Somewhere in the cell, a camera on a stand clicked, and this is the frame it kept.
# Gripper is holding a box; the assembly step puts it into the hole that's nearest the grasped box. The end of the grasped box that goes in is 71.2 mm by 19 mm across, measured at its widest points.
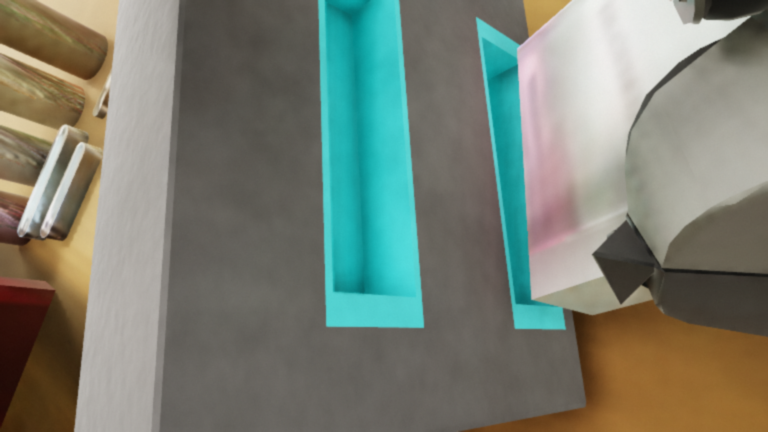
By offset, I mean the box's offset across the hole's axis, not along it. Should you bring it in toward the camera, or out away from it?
In toward the camera
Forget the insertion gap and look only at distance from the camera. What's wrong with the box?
Too far from the camera.
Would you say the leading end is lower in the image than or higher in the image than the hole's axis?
lower
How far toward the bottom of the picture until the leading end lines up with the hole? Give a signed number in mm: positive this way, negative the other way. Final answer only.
-3.4
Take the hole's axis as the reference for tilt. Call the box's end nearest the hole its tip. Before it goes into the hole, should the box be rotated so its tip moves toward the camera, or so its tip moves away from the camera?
It should be rotated so its tip moves toward the camera.
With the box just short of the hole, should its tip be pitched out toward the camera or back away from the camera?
Out toward the camera
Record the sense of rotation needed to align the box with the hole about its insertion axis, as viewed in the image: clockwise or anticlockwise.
anticlockwise
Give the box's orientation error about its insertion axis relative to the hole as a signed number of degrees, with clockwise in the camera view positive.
11°
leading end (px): [551, 170]
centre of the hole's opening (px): [519, 168]
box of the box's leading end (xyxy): [516, 48, 592, 315]
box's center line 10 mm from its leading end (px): [583, 153]
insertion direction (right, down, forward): [-0.67, 0.24, 0.70]
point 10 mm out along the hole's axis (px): [553, 155]
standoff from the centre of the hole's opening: 7.7 mm
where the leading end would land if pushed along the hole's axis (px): [525, 179]
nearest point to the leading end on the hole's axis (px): [545, 158]
